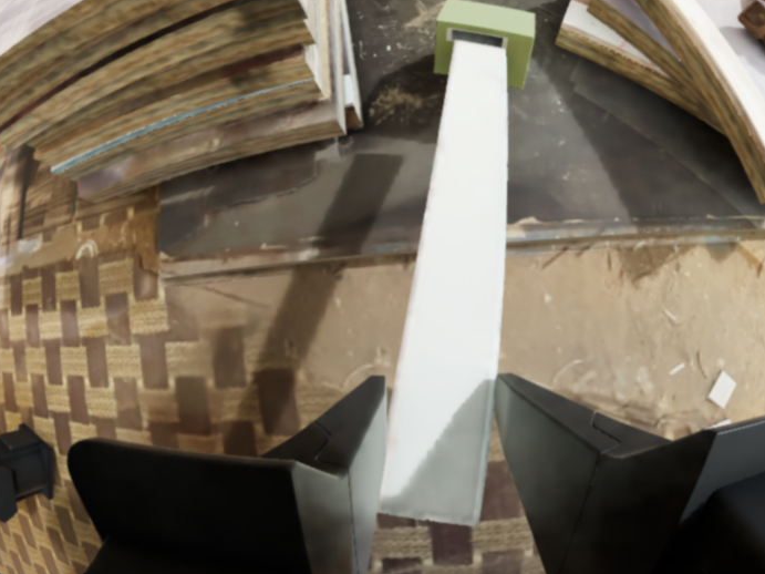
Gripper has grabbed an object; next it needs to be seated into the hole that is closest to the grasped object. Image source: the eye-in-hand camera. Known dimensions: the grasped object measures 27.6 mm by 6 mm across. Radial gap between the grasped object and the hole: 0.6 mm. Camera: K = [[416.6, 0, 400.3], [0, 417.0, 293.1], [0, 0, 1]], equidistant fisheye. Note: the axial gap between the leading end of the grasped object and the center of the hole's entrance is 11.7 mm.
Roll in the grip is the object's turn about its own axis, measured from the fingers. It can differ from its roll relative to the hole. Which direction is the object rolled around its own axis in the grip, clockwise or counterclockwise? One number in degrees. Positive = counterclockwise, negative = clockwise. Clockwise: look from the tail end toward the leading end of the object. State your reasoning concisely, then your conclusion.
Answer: Across its leading end, its midline runs from (454, 43) to (504, 53)
Square in the fingers, that would run from (454, 44) to (504, 52)
So it's rolled about 1° clockwise
=> -1

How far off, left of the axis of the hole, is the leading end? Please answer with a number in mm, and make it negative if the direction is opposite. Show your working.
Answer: Leading end at (479, 48), hole at (476, 38)
Gap along the axis ≈ 11.7 mm
Pushed straight in, it lands at (481, 39)
Its miss has a component of 5.1 px right
Scale that way ≈ 1.8 px/mm
Offset = 5.1 / 1.8 = 2.8 mm
=> -2.8

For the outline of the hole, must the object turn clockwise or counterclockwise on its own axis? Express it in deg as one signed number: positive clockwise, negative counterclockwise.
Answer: -3

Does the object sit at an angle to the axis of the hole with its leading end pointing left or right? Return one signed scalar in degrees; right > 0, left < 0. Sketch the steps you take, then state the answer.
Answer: Leading end at (479, 48)
50 mm back along its center line: (476, 98)
If it were straight, that would be at (467, 95)
The difference has a component of 9.4 px right
At about 2.23 px/mm, that's 9.4 / 2.23 = 4.2 mm
Its tail end leans asin(4.2 / 50) = 5° that way, so its leading end points left
=> -5
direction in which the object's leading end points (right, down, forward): [0.17, -0.88, 0.45]
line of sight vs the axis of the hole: 26°
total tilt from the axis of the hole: 5°
